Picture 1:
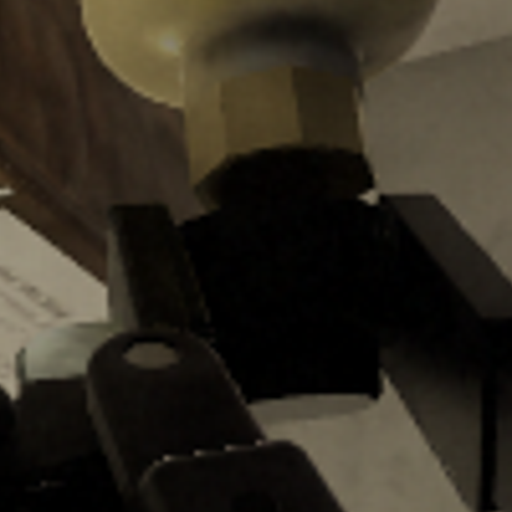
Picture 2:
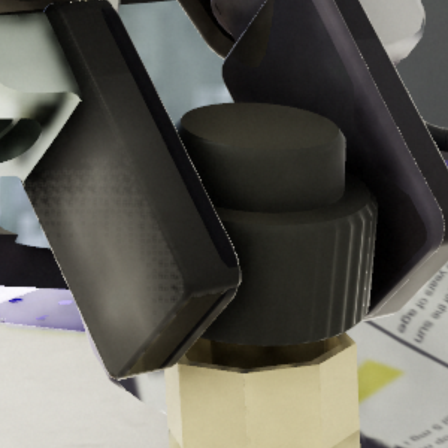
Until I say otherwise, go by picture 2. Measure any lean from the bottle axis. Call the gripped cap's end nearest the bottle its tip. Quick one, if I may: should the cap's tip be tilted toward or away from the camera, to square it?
Toward
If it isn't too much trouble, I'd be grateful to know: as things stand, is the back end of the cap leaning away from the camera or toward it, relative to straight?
Toward
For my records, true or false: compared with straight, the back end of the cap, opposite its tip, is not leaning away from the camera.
True
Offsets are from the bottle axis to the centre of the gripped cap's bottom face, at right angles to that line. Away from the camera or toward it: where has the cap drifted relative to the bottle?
Toward it
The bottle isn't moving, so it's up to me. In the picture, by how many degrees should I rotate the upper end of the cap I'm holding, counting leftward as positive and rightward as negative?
7°
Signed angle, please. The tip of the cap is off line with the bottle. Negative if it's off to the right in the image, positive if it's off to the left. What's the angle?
7°
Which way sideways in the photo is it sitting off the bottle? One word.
left
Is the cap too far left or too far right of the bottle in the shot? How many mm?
Left, 1 mm
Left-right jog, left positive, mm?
-1 mm
